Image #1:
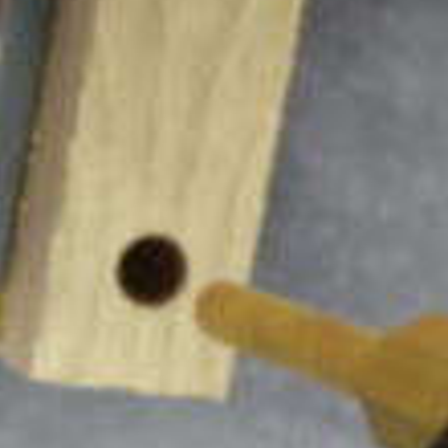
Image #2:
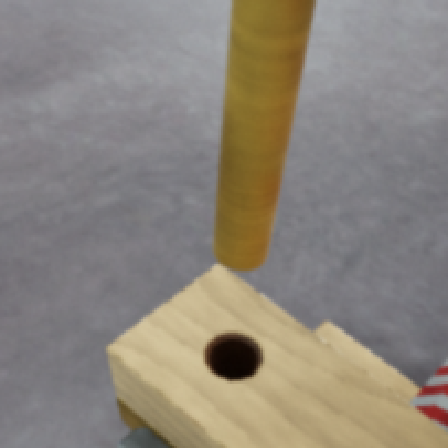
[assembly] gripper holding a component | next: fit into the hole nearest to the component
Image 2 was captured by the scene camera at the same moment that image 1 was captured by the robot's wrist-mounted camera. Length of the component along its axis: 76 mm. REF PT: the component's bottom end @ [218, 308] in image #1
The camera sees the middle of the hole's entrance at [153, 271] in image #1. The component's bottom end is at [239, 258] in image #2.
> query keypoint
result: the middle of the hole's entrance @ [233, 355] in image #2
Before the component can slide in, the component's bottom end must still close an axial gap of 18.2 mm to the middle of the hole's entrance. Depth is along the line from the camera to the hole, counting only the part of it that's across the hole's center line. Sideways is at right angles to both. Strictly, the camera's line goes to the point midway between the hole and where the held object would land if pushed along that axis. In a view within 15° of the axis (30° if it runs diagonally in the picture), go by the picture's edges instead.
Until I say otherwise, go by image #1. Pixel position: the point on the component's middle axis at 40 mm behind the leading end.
[410, 383]
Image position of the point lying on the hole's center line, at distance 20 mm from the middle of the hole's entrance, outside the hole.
[224, 310]
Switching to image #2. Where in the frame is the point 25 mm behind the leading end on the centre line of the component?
[269, 30]
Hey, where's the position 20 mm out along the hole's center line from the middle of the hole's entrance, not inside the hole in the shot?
[242, 246]
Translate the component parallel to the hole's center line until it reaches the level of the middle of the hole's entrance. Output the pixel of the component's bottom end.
[231, 355]
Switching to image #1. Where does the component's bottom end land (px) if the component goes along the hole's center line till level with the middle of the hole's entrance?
[154, 273]
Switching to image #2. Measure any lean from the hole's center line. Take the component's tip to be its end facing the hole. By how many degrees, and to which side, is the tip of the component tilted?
2° to the left
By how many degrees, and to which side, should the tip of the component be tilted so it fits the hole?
2° to the right
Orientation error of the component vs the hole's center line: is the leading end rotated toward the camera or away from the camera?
Away
